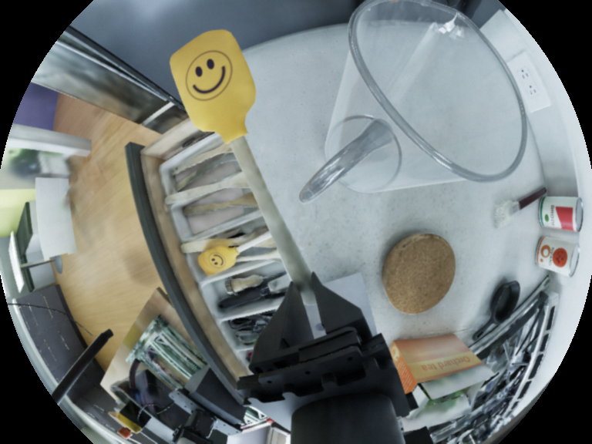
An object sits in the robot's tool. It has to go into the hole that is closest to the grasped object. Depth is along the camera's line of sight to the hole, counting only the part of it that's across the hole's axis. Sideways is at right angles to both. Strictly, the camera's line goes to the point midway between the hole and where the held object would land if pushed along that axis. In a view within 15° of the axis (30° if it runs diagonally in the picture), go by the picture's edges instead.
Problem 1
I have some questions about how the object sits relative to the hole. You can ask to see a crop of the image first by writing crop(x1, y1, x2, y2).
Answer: crop(260, 250, 370, 360)
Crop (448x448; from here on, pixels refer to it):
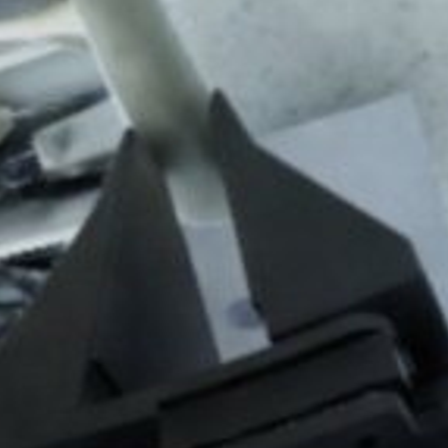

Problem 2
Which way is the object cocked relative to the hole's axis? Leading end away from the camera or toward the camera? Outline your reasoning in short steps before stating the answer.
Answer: If it were straight, the object would be seen about 41° from end-on
It's seen about 47° from end-on
Its tail end leans 47 - 41 = 6° away from the camera, so its leading end points toward the camera
So: toward

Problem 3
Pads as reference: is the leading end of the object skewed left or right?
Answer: left

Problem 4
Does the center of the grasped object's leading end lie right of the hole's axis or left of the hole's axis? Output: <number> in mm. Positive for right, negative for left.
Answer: +3.0

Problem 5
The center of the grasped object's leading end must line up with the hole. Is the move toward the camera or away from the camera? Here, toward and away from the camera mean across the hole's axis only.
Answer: toward

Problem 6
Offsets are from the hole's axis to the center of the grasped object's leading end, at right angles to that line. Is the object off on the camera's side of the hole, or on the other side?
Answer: the other side
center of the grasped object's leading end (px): (225, 215)
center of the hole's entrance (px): (267, 308)
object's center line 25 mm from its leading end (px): (184, 137)
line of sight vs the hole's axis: 34 degrees
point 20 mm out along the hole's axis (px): (242, 268)
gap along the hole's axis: 33.5 mm
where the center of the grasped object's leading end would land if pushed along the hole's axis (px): (269, 288)
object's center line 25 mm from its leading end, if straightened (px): (184, 147)
